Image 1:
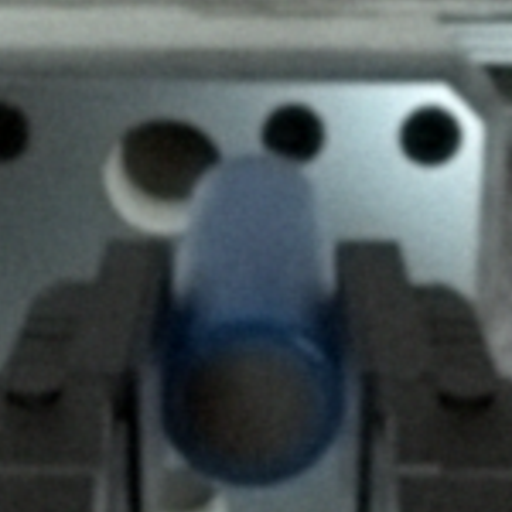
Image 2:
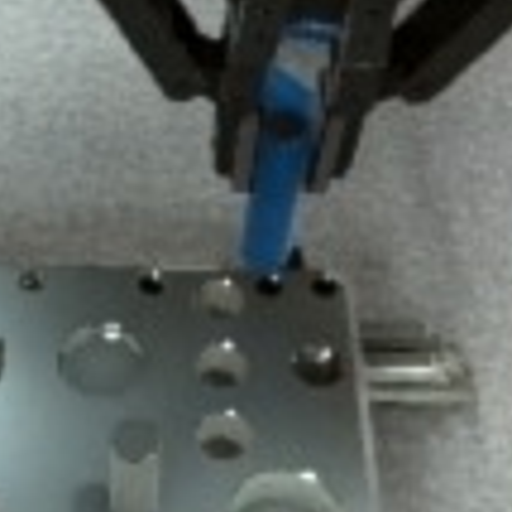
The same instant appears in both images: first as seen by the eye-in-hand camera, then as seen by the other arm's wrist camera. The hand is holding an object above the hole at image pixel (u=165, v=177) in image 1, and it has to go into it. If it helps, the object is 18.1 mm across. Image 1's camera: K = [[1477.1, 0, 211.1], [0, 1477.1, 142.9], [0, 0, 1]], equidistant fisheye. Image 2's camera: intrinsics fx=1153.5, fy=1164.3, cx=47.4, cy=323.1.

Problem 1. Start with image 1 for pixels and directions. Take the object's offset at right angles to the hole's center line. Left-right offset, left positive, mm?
-13.7 mm
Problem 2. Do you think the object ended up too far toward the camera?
Yes
